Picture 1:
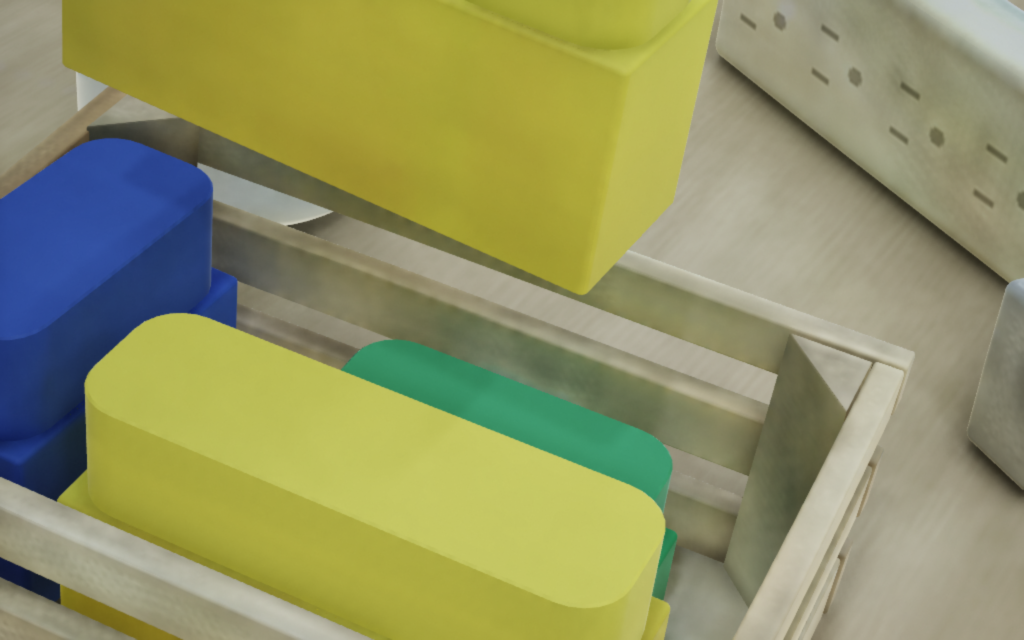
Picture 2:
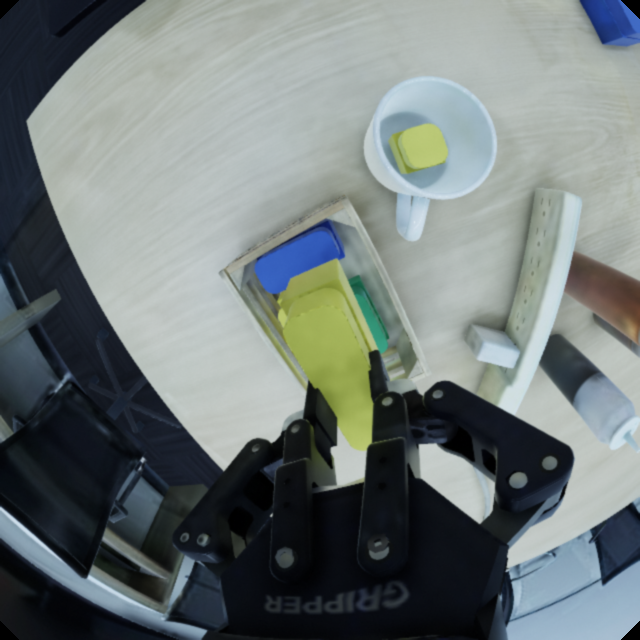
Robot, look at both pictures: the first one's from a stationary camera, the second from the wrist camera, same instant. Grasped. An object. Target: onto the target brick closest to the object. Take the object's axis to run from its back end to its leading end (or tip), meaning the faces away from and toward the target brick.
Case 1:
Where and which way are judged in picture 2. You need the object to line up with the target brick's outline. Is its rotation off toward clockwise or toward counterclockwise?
It's off toward clockwise.
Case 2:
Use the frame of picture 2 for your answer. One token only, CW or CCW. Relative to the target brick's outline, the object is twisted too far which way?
CW
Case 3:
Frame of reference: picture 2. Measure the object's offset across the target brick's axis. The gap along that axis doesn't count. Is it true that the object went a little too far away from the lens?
No
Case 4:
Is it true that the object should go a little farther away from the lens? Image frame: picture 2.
Yes
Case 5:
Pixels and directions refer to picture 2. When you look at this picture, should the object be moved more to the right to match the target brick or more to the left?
right
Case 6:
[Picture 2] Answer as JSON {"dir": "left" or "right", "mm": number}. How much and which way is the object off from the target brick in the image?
{"dir": "left", "mm": 12.5}
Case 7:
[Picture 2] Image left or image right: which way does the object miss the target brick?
Image left
